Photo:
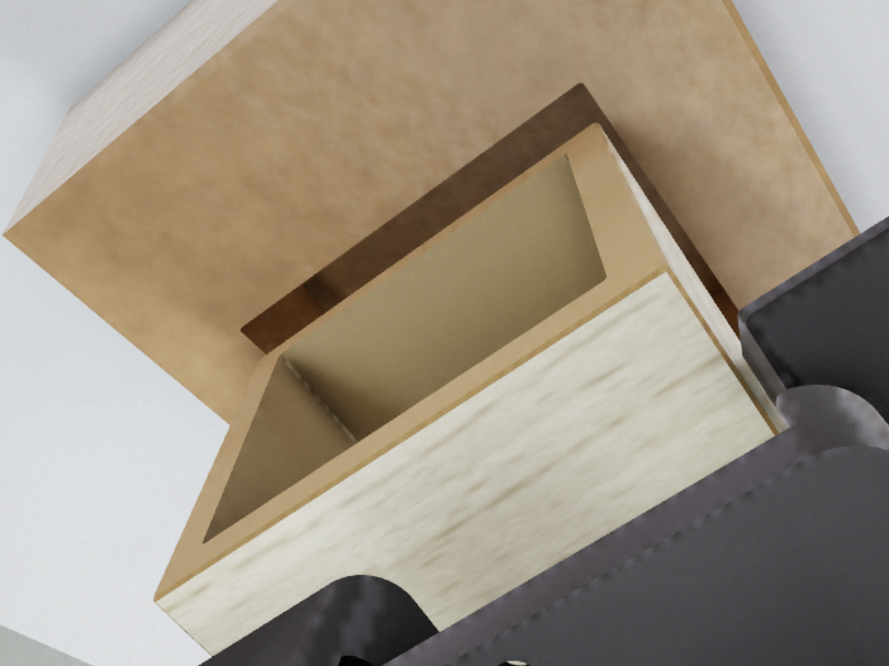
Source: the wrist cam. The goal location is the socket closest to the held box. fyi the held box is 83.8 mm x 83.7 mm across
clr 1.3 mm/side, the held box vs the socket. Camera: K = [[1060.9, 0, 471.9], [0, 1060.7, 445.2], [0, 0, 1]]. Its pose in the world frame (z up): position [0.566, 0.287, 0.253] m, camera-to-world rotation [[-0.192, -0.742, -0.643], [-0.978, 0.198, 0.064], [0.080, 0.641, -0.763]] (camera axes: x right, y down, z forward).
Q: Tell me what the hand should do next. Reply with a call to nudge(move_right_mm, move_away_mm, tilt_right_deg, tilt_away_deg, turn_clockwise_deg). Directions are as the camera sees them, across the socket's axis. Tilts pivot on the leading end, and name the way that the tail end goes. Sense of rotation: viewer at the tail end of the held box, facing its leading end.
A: nudge(-1.1, -4.0, 2, 12, -1)
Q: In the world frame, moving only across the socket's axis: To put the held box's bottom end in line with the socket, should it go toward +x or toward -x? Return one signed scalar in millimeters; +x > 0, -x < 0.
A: 4.0
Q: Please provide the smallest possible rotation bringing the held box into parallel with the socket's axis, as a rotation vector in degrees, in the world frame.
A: [2, -12, 0]
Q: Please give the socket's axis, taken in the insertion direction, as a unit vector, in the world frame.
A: [0.00, 0.00, -1.00]
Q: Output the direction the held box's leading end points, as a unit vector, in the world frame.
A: [-0.22, -0.04, -0.98]
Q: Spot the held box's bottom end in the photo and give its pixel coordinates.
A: (536, 401)
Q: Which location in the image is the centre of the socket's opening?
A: (521, 352)
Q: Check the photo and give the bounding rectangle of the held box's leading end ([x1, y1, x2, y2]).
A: [258, 119, 804, 621]
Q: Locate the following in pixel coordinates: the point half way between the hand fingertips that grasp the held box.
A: (549, 526)
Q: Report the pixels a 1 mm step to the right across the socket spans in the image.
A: 4.6
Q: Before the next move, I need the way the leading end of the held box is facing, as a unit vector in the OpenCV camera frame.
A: [0.00, -0.47, 0.88]
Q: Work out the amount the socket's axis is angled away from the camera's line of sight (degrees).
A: 36
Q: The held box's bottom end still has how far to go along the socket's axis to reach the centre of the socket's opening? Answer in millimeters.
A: 13.0 mm
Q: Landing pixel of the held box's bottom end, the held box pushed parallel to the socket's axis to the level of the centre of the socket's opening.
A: (529, 365)
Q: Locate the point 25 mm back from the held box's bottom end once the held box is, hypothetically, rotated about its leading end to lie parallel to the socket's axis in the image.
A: (552, 479)
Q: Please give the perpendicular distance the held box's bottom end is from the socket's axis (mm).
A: 4.1
